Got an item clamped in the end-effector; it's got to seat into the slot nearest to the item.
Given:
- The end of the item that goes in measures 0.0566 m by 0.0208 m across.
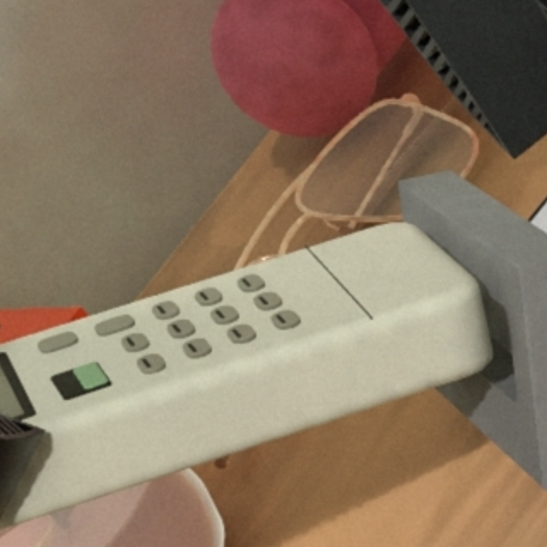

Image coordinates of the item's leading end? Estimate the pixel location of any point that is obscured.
(455, 287)

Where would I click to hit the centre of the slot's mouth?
(469, 322)

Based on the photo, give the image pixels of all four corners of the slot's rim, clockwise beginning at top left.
(423, 245), (507, 308), (518, 405), (434, 333)

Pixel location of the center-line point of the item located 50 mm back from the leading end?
(251, 353)

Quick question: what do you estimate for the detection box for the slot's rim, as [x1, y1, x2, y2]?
[423, 245, 518, 405]

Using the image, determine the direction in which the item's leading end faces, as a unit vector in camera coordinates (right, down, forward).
[0.92, -0.31, 0.23]

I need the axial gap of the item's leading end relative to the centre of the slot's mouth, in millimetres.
1.7 mm

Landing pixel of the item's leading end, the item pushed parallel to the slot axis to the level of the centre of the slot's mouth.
(462, 285)

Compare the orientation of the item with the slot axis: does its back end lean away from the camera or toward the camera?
away

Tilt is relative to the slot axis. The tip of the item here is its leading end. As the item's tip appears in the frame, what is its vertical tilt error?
Tip tilted up

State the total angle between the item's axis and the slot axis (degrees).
6 deg

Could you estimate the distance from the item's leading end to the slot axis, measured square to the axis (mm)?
8.6 mm
